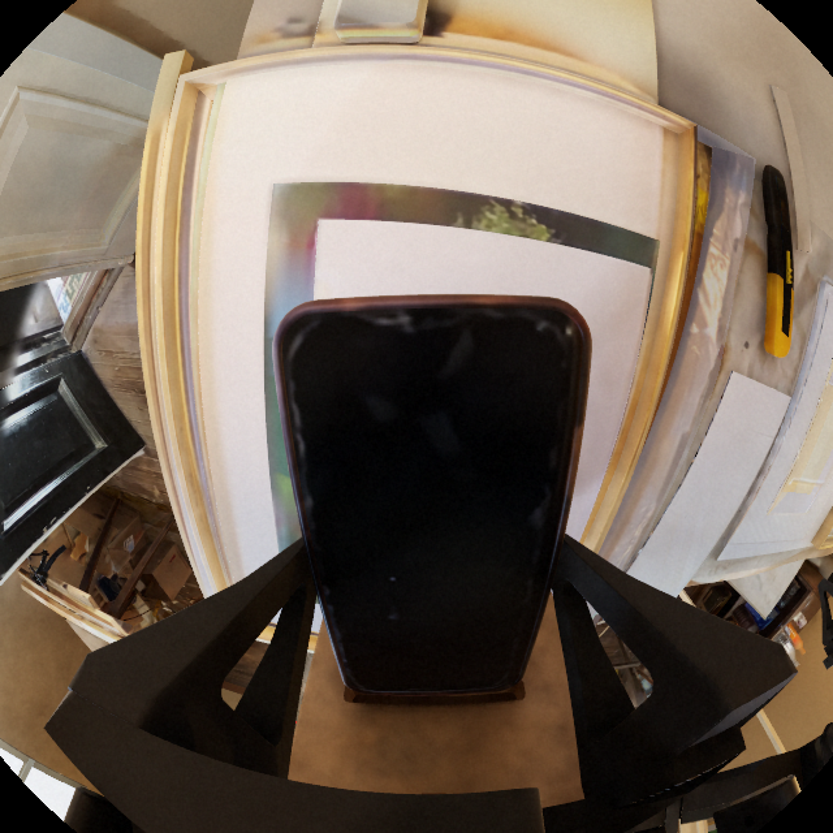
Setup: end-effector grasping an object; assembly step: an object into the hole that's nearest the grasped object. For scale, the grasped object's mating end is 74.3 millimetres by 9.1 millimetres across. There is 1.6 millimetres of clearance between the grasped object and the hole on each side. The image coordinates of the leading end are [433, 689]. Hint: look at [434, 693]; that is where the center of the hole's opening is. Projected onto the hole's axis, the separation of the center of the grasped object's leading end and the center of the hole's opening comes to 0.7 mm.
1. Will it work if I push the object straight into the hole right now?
No. Swing the object's tail end 4° closer to the camera, pivoting on its leading end. Move the object 1.8 mm closer to the camera. Then push it straight in.
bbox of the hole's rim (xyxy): [344, 677, 525, 705]
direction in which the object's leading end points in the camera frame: [0.03, 0.94, 0.33]
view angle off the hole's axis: 23°
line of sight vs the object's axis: 29°
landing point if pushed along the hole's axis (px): [433, 689]
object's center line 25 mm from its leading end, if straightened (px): [433, 664]
